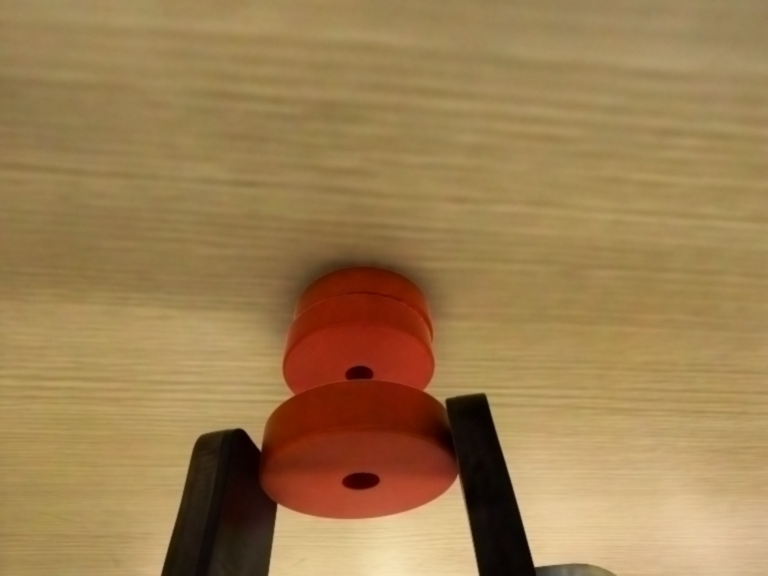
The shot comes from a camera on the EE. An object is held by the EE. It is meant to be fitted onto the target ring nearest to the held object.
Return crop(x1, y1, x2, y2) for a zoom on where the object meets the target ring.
crop(180, 170, 540, 530)
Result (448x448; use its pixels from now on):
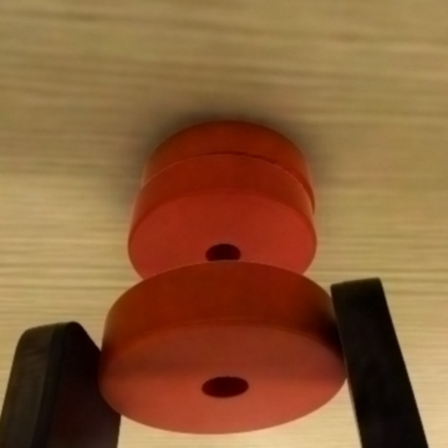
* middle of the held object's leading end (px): (223, 326)
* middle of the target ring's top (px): (223, 255)
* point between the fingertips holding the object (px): (215, 324)
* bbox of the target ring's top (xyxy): [127, 191, 318, 306]
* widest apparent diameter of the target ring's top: 191 px
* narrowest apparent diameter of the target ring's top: 115 px
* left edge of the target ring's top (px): (127, 257)
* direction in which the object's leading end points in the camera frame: [-0.06, -0.69, 0.72]
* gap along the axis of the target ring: 21 mm
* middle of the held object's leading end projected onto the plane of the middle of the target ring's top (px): (221, 224)

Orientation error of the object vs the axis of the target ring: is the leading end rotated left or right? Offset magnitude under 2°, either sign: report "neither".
neither

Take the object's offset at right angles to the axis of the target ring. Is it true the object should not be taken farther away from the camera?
No

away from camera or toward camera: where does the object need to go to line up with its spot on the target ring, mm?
away from camera, 9 mm
